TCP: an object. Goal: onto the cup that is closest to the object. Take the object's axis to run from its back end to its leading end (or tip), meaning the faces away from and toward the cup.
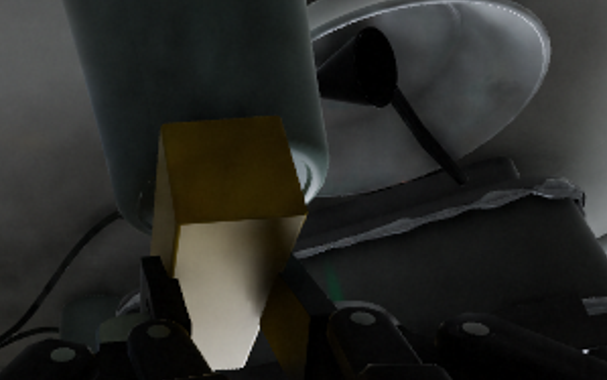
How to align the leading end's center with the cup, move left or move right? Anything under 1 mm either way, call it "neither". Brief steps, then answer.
Leading end at [201, 222], cup at [222, 194]
Gap along the axis ≈ 6.8 mm
Pushed straight on, it lands at [197, 201]
Its miss has a component of 25.8 px left
Scale that way ≈ 3.7 px/mm
Offset = 25.8 / 3.7 = 7.0 mm
Answer: Right
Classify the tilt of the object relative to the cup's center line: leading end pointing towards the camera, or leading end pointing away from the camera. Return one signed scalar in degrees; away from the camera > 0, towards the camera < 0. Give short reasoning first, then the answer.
If it were straight, the object would be seen about 62° from end-on
It's seen about 57° from end-on
Its back end leans 62 - 57 = 5° towards the camera, so its leading end points away from the camera
Answer: 5
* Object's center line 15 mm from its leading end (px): [210, 270]
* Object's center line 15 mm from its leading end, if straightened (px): [209, 272]
